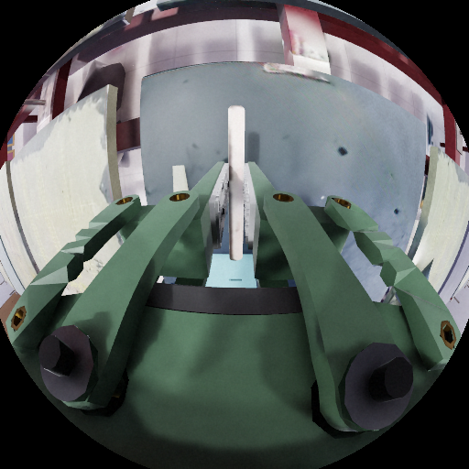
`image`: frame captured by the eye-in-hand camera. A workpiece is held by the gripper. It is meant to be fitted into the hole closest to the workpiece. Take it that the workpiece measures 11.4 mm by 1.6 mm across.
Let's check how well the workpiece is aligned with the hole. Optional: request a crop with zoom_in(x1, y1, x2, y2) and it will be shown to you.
zoom_in(170, 200, 270, 300)
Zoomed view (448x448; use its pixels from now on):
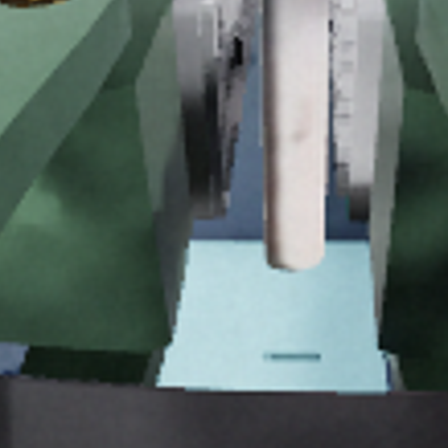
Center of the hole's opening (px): x=291, y=356
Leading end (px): x=293, y=270
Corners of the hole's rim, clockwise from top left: x=262, y=352, x=320, y=352, x=320, y=360, x=261, y=360
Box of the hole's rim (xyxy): [261, 352, 320, 360]
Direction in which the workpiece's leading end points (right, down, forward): [0.00, 0.90, 0.43]
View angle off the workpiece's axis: 56.0 degrees
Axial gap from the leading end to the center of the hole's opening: 25 mm
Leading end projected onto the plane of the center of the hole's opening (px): x=294, y=366
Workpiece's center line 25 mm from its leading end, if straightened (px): x=293, y=155

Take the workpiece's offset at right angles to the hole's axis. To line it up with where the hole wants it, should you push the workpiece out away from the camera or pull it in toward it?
Push out

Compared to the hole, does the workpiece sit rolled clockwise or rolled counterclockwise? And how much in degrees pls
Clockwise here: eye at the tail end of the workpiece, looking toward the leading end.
Unclear from this view: probably between 3.0 degrees counterclockwise and 32.0 degrees counterclockwise. I'd look again from closer, or from another side.
